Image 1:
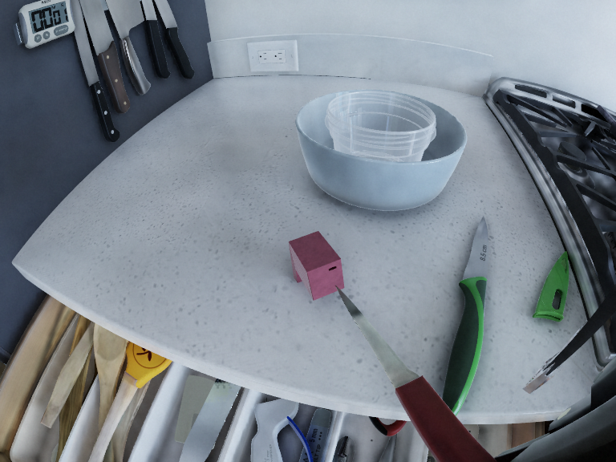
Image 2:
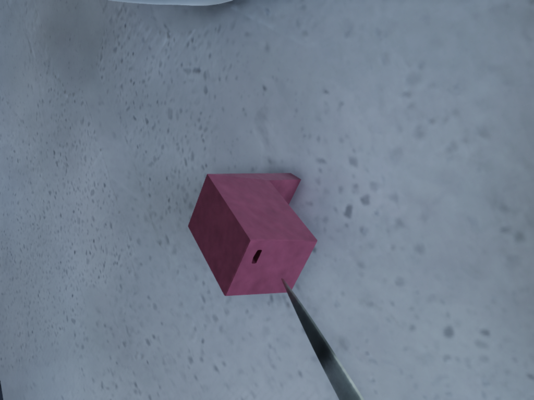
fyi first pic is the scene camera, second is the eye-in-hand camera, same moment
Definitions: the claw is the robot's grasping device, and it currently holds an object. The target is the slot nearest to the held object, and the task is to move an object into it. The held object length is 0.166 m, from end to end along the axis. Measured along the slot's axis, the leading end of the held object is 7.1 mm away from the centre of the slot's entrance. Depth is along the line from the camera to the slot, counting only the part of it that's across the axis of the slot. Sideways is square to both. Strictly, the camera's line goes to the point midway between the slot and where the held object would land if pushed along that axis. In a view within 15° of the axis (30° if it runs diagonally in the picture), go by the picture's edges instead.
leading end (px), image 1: (334, 284)
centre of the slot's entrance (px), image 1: (332, 268)
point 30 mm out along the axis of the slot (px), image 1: (355, 299)
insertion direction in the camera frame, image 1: [-0.35, -0.47, 0.81]
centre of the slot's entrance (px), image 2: (256, 256)
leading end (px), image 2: (282, 278)
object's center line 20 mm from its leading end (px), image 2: (310, 330)
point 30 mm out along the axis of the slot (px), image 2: (305, 333)
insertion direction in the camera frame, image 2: [-0.43, -0.57, 0.70]
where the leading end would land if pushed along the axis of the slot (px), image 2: (271, 262)
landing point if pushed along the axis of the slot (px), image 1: (330, 277)

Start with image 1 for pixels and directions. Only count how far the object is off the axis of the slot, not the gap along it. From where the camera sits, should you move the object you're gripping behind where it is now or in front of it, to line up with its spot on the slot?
In front

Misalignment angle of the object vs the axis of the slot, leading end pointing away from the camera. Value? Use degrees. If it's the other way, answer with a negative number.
5

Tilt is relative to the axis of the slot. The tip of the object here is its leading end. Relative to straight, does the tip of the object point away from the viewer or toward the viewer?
away

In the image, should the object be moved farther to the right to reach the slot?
Yes

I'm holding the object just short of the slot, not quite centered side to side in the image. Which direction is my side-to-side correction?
Rightward.

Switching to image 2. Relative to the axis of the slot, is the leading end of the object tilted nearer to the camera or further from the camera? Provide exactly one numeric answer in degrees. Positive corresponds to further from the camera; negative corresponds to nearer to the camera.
3

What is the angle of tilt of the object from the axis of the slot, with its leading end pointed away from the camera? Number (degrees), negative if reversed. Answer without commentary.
3
